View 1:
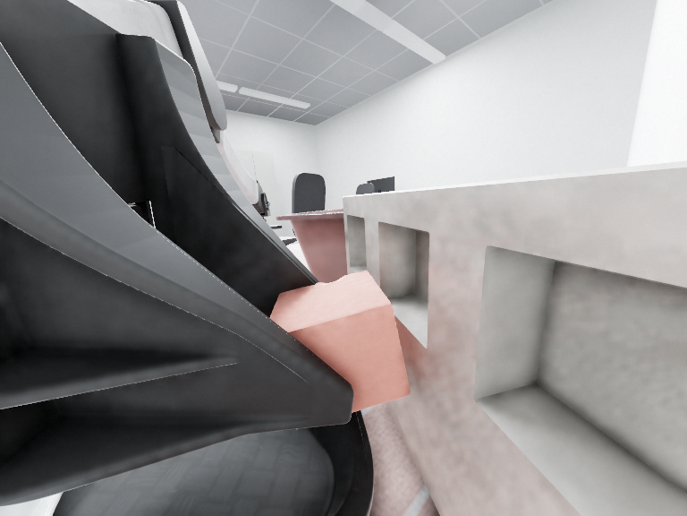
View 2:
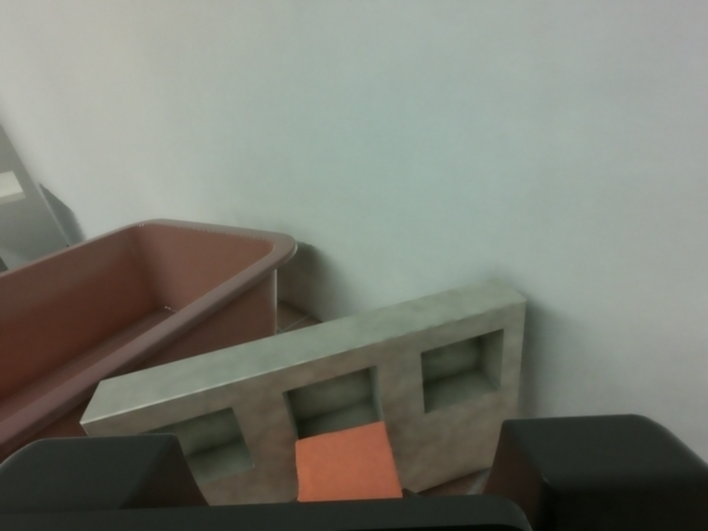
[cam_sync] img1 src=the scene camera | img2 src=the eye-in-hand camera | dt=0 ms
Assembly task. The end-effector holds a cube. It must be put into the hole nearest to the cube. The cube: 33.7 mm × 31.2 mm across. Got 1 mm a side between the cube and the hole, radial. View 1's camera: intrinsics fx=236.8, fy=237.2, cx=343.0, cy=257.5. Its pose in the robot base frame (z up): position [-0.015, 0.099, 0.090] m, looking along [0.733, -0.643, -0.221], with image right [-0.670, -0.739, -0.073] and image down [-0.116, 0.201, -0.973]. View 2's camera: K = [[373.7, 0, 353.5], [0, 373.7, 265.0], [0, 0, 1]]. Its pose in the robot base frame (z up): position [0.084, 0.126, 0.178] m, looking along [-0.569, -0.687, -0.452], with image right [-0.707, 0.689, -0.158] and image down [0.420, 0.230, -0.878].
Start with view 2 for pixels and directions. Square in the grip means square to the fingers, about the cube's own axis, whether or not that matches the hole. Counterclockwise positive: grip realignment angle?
-5.1°
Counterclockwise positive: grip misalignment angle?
+5.1°
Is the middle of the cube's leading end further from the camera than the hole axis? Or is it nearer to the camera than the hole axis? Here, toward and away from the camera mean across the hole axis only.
further
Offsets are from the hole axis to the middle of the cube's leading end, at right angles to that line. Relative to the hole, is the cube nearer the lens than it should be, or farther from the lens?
Farther
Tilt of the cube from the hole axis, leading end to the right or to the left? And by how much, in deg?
right, 6.4°
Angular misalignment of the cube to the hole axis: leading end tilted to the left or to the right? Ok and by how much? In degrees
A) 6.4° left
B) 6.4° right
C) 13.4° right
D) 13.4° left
B
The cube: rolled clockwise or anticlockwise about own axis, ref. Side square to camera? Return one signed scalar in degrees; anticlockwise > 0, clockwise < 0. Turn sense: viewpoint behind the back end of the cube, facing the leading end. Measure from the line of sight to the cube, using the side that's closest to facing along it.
3.2
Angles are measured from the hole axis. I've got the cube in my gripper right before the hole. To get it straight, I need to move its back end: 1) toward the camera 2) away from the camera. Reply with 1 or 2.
1
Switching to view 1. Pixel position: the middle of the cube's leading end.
(386, 322)
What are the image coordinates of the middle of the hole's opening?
(398, 275)
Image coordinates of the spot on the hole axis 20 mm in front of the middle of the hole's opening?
(340, 283)
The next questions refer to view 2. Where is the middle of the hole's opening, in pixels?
(337, 410)
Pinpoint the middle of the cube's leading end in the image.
(345, 450)
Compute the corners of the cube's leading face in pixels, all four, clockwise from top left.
(294, 439), (383, 419), (389, 459), (310, 478)
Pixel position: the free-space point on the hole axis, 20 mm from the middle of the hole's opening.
(349, 454)
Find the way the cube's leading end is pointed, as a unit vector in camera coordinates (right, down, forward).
[-0.16, -0.57, 0.80]
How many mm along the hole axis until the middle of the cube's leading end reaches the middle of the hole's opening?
4.6 mm
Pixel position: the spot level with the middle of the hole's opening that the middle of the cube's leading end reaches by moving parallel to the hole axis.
(342, 440)
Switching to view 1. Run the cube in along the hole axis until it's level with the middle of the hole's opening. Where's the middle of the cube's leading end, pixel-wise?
(398, 320)
